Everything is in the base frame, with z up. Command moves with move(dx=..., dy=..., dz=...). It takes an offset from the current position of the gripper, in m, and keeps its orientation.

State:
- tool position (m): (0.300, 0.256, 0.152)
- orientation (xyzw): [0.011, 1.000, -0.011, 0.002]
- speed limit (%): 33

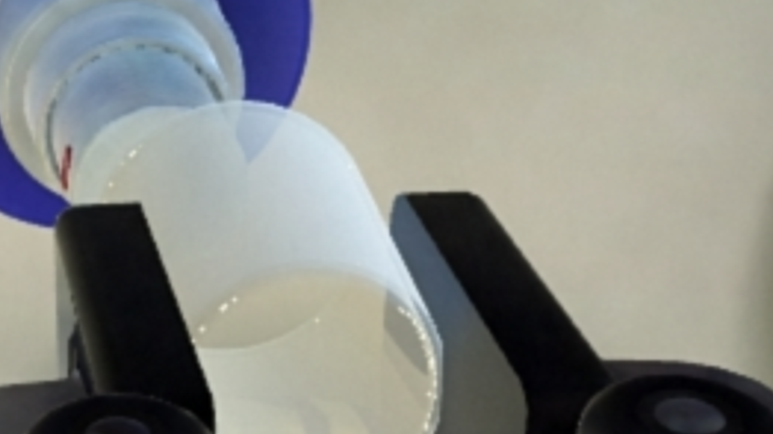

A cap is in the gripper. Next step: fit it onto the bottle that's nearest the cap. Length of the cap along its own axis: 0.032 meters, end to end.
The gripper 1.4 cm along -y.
move(dx=0.000, dy=-0.014, dz=0.000)

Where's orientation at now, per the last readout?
[0.011, 1.000, -0.011, 0.002]
